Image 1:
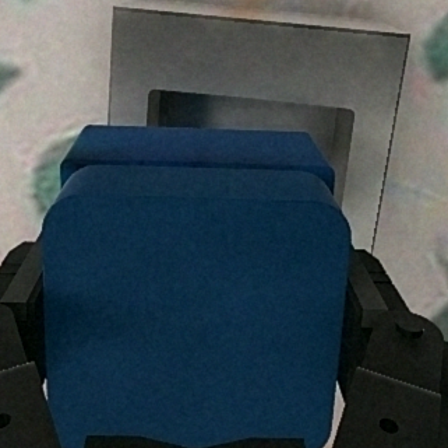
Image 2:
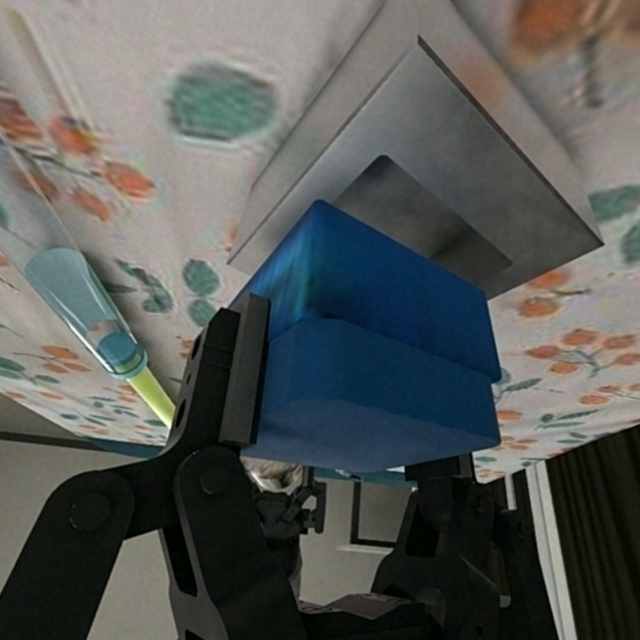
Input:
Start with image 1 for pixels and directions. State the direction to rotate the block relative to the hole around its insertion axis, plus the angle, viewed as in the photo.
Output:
clockwise, 3°
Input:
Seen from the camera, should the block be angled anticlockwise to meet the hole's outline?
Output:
No
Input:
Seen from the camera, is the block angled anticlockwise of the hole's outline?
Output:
Yes
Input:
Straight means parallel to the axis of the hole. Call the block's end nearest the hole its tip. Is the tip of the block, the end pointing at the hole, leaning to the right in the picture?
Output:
No
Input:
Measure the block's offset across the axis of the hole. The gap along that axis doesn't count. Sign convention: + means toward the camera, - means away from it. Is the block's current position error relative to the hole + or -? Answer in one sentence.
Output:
The error is -.
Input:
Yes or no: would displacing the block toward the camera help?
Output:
Yes
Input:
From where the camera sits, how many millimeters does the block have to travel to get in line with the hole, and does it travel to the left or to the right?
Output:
14 mm, to the right
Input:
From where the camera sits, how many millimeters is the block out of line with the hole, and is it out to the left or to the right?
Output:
14 mm, to the left
